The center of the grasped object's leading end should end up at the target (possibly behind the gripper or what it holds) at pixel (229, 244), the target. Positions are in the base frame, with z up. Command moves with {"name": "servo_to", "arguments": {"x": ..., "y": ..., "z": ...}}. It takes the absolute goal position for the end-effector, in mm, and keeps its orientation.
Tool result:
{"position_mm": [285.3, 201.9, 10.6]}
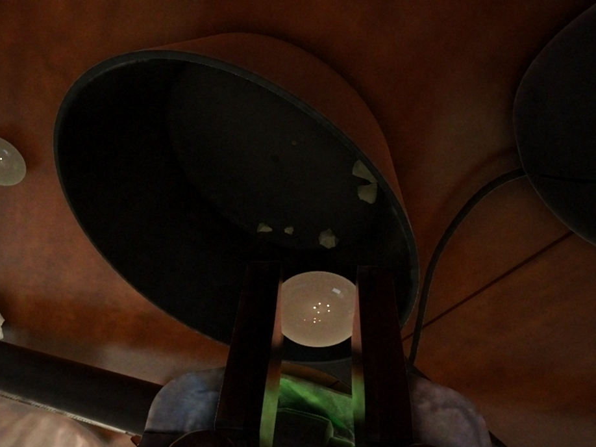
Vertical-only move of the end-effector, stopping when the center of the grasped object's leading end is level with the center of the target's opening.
{"name": "servo_to", "arguments": {"x": 285.3, "y": 201.9, "z": 4.4}}

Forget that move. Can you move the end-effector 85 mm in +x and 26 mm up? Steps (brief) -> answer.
Now at [285.3, 201.9, 10.6]
Move by [85.0, 0.0, 26.0]
x: 285.3 + 85.0 = 370.3
y: 201.9 + 0.0 = 201.9
z: 10.6 + 26.0 = 36.6
Answer: {"name": "servo_to", "arguments": {"x": 370.3, "y": 201.9, "z": 36.6}}
